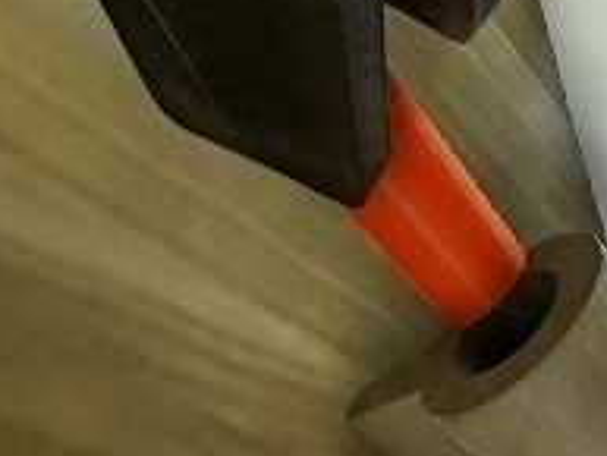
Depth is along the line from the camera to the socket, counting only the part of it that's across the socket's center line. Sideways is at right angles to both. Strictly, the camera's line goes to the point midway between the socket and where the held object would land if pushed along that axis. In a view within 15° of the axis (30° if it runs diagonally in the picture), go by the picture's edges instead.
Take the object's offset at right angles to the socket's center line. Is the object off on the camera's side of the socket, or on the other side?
the other side
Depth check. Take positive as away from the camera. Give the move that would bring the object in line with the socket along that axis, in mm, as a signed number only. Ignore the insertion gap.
-11.4
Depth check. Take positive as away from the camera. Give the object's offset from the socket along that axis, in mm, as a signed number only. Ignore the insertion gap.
+11.4
